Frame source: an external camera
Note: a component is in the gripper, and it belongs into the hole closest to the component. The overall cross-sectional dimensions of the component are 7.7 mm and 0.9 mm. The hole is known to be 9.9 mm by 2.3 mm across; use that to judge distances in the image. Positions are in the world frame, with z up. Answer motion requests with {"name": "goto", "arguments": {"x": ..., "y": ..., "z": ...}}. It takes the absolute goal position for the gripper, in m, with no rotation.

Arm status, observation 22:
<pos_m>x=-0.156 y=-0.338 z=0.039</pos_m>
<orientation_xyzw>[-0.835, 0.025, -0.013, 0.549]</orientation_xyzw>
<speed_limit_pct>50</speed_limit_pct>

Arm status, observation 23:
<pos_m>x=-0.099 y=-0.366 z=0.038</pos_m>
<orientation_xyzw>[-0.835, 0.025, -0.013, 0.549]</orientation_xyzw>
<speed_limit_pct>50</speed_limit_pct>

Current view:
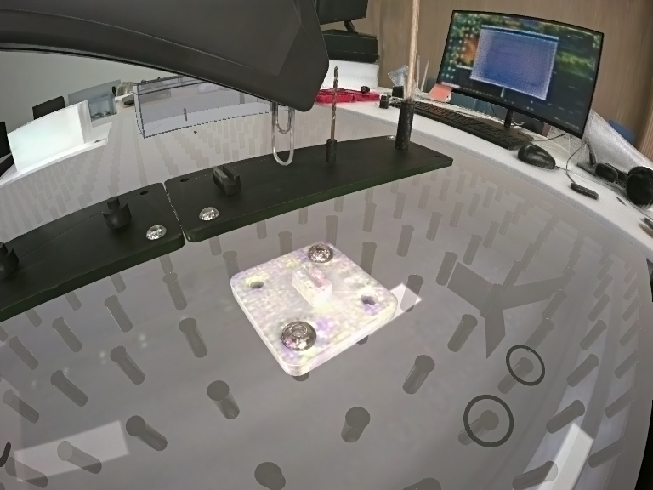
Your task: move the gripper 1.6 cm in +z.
{"name": "goto", "arguments": {"x": -0.099, "y": -0.366, "z": 0.054}}
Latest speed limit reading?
50%
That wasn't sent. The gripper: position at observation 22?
x=-0.156 y=-0.338 z=0.039
